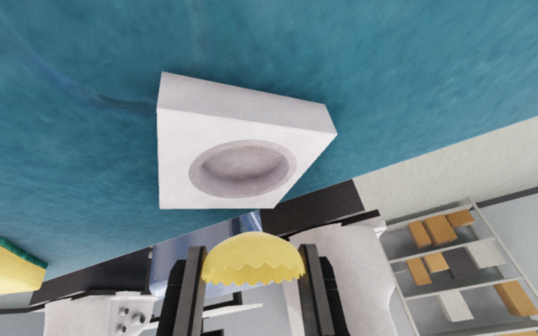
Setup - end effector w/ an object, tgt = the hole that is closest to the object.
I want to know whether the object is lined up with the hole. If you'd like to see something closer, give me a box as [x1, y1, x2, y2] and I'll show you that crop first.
[120, 136, 320, 336]
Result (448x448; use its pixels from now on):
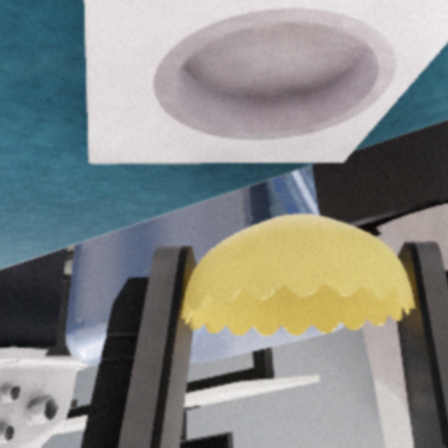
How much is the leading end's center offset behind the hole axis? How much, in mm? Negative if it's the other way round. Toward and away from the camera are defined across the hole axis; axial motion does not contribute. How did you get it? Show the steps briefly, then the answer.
Leading end at (297, 225), hole at (279, 86)
Gap along the axis ≈ 30.5 mm
Pushed straight in, it lands at (282, 110)
Its miss has a component of 24.4 px away from the viewer
Scale that way ≈ 1.99 px/mm
Offset = 24.4 / 1.99 = 12.3 mm
Answer: +12.3
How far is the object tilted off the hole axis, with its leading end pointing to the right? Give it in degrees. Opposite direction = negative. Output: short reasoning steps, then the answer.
Leading end at (297, 225)
20 mm back along its center line: (299, 320)
If it were straight, that would be at (309, 319)
The difference has a component of 9.6 px to the left
At about 4.8 px/mm, that's 9.6 / 4.8 = 2.0 mm
Its back end leans asin(2.0 / 20) = 6° that way, so its leading end points to the right
Answer: +6
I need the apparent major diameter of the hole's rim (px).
206
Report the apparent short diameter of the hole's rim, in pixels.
108
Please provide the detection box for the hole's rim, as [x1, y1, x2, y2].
[174, 22, 378, 133]
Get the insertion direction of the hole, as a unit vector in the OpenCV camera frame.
[-0.16, -0.83, 0.53]
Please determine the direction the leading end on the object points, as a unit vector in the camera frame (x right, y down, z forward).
[-0.06, -0.83, 0.56]
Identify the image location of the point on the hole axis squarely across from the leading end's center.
(295, 208)
